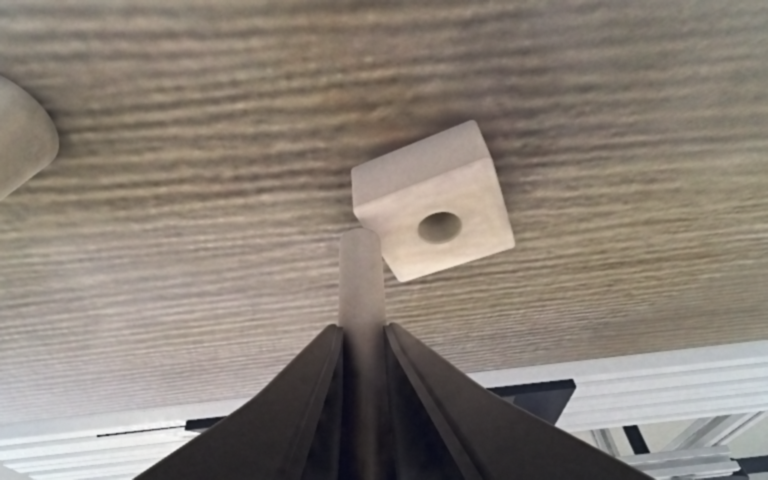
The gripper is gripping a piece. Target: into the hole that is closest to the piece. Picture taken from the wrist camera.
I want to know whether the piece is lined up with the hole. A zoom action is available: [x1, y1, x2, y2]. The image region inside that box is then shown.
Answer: [160, 90, 550, 480]
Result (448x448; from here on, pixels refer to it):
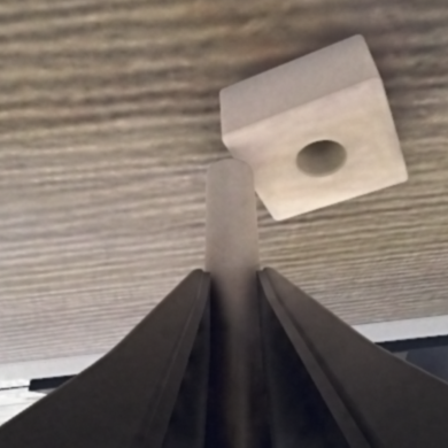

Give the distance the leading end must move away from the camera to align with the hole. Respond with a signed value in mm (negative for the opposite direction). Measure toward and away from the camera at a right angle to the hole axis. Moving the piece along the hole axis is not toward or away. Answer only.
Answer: 3.7

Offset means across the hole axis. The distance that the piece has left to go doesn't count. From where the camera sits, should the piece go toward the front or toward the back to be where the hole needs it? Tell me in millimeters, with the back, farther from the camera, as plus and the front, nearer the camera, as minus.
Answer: +3.7 mm

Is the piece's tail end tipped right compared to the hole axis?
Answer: No

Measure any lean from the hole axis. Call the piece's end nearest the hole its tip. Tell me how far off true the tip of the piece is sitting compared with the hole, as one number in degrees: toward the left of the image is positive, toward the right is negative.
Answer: -1.9°

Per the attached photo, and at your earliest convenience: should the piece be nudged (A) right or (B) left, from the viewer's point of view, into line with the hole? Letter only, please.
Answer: A

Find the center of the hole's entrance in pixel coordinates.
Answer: (321, 160)

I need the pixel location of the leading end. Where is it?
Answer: (230, 173)

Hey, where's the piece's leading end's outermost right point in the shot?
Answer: (253, 170)

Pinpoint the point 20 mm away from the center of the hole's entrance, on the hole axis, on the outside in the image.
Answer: (342, 244)

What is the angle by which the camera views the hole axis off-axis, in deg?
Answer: 46.4°

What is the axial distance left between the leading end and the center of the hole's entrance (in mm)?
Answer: 3.2 mm

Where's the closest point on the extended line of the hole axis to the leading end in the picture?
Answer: (324, 172)

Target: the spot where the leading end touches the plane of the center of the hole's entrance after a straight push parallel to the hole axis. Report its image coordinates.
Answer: (229, 161)

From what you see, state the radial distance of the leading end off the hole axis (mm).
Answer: 18.0 mm
